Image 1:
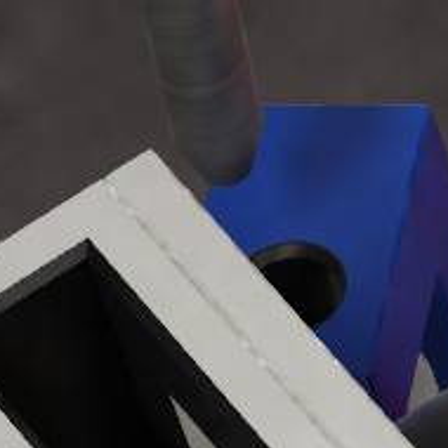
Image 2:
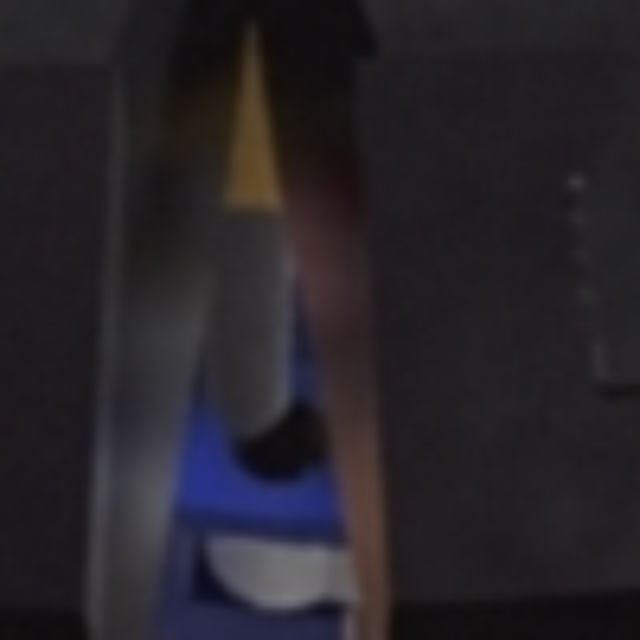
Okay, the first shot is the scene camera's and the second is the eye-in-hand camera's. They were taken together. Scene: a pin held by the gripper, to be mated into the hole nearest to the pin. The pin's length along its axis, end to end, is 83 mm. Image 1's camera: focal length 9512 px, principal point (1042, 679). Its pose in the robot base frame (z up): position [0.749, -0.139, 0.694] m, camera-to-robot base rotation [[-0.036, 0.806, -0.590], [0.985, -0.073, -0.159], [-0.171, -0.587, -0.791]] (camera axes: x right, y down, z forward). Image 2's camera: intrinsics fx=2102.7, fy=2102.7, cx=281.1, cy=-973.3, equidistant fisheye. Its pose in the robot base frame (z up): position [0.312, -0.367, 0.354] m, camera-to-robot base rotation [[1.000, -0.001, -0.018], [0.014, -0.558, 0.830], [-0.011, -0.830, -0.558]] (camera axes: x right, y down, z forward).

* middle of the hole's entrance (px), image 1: (285, 291)
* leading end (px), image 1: (226, 167)
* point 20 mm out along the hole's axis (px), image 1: (221, 121)
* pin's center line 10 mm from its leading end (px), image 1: (206, 81)
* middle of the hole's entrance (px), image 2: (279, 439)
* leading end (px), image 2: (248, 418)
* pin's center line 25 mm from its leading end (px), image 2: (245, 293)
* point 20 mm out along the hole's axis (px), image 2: (276, 370)
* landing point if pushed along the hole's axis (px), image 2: (251, 456)
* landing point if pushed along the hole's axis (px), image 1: (264, 267)
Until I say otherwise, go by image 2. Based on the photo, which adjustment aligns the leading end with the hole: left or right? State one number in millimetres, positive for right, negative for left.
3
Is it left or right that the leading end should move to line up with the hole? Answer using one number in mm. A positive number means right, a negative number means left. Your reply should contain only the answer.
3
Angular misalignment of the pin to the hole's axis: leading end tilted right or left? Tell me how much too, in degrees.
left, 1°
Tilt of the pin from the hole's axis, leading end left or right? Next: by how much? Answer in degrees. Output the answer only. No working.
left, 1°
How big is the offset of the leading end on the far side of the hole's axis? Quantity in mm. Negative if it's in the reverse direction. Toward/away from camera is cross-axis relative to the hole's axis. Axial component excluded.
-2
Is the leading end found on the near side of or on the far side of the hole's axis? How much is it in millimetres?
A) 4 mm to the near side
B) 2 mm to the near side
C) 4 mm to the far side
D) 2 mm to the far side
B
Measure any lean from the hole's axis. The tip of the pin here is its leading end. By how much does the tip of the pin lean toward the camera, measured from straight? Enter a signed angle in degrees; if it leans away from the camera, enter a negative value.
6°
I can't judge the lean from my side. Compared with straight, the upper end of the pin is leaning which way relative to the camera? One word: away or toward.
away
